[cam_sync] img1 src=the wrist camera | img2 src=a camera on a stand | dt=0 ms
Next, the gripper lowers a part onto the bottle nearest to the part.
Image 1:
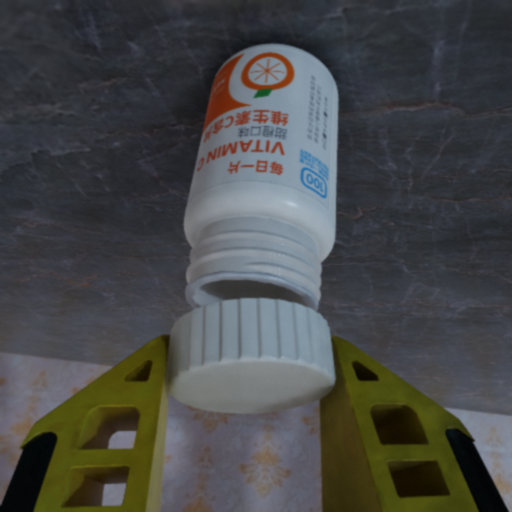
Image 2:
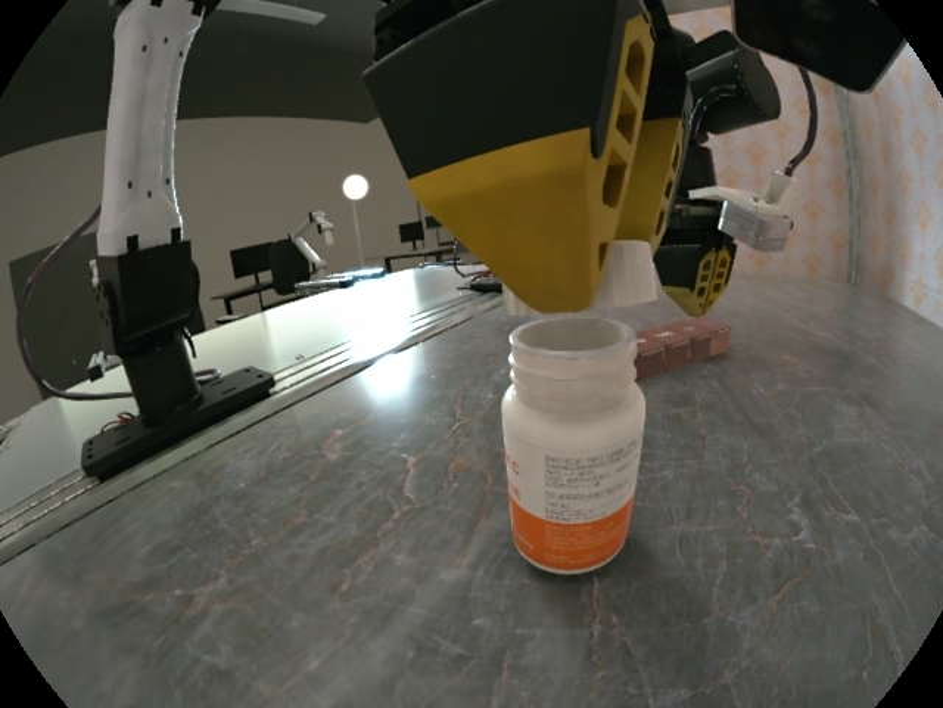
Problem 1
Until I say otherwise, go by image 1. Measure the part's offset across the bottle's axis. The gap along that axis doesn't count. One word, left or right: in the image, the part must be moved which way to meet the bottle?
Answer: left
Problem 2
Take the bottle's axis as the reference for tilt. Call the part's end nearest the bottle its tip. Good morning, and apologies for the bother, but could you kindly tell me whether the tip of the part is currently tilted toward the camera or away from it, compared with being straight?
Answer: Away
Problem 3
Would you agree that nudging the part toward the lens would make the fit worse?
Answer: No
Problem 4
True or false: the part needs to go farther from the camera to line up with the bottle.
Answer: False
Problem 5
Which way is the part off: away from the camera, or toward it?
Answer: away
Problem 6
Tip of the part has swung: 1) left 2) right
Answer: 1
